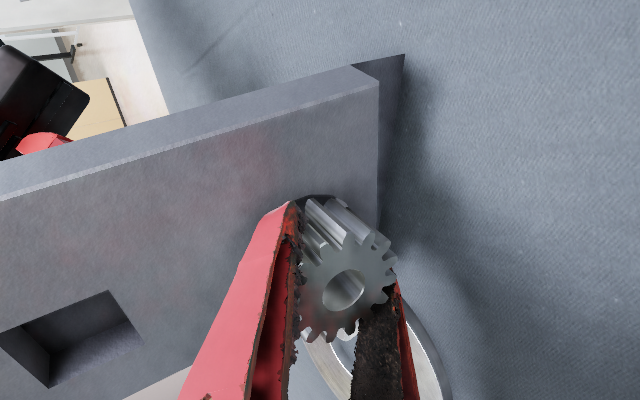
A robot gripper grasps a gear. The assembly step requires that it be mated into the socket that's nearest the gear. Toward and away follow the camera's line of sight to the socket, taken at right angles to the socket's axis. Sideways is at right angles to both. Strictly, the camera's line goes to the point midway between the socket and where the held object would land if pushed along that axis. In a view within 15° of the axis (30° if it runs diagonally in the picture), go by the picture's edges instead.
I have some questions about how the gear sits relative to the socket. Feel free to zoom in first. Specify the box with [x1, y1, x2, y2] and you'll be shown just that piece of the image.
[230, 150, 410, 330]
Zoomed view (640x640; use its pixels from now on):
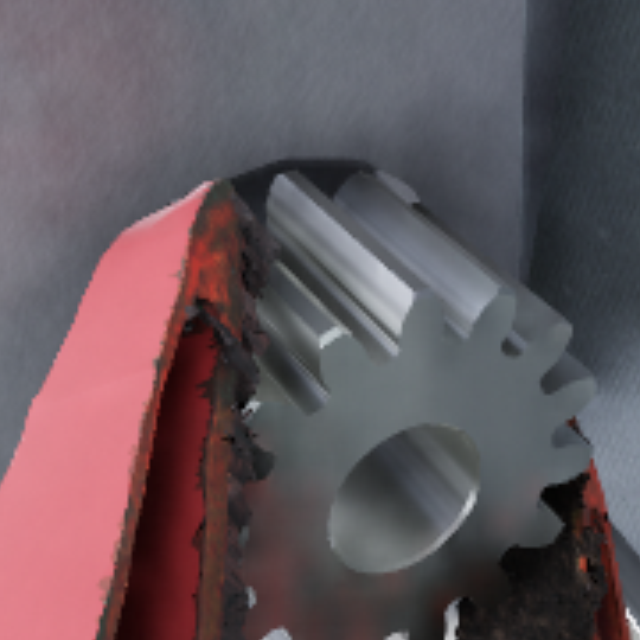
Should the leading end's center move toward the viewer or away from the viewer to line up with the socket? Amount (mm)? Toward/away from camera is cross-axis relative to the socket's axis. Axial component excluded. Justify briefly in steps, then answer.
Leading end at (280, 355), socket at (262, 331)
Gap along the axis ≈ 4.0 mm
Pushed straight in, it lands at (263, 331)
Its miss has a component of 0.8 px away from the viewer
Scale that way ≈ 6.28 px/mm
Offset = 0.8 / 6.28 = 0.1 mm
Answer: 0.1 mm toward
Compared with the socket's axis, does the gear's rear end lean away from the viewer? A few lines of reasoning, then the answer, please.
If it were straight, the gear would be seen about 50° from end-on
It's seen about 42° from end-on
Its rear end leans 50 - 42 = 8° toward the viewer, so its leading end points away from the viewer
Answer: no
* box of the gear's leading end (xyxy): [84, 169, 453, 527]
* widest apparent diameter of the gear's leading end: 416 px
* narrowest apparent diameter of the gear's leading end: 307 px
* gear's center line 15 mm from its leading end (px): (351, 435)
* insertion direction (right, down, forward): [-0.47, -0.53, 0.70]
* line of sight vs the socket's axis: 49°
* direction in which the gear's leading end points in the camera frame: [-0.46, -0.40, 0.79]
